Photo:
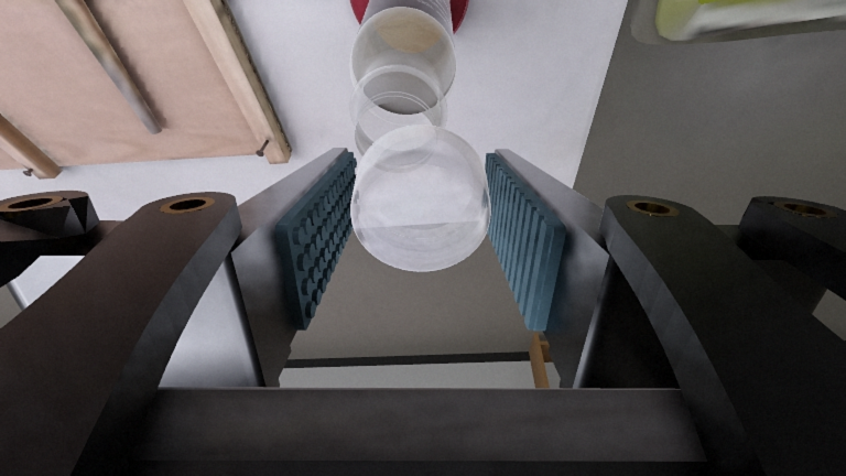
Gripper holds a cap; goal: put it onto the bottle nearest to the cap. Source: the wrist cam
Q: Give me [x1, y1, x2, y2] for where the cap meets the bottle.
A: [260, 0, 530, 270]
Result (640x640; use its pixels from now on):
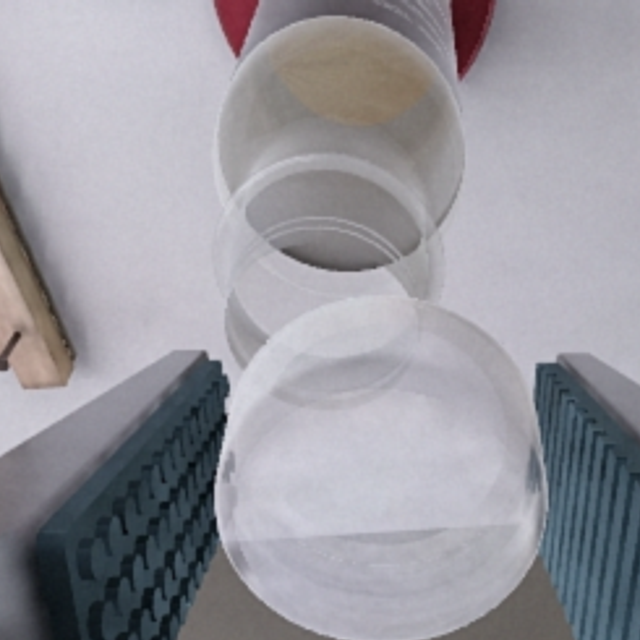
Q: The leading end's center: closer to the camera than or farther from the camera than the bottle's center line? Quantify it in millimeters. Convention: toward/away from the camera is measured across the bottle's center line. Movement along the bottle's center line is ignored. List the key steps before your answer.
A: Leading end at (383, 444), bottle at (323, 324)
Gap along the axis ≈ 33.4 mm
Pushed straight on, it lands at (386, 309)
Its miss has a component of 20.7 px closer to the camera
Scale that way ≈ 5.25 px/mm
Offset = 20.7 / 5.25 = 3.9 mm
Final answer: 3.9 mm closer
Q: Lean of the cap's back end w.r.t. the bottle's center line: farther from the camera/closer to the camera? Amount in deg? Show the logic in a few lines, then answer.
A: Leading end at (383, 444)
20 mm back along its center line: (380, 524)
If it were straight, that would be at (380, 554)
The difference has a component of 25.8 px closer to the camera
At about 5.53 px/mm, that's 25.8 / 5.53 = 4.7 mm
Its back end leans asin(4.7 / 20) = 14° that way, so its leading end points farther from the camera
Final answer: 14 degrees closer
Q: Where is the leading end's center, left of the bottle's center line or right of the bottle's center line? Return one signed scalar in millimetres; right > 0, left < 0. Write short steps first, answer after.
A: Leading end at (383, 444), bottle at (323, 324)
Gap along the axis ≈ 33.4 mm
Pushed straight on, it lands at (386, 309)
Its miss has a component of 62.0 px right
Scale that way ≈ 6.01 px/mm
Offset = 62.0 / 6.01 = 10.3 mm
Final answer: 10.3
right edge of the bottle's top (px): (423, 333)
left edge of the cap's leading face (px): (229, 431)
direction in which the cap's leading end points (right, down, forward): [0.01, -0.59, 0.80]
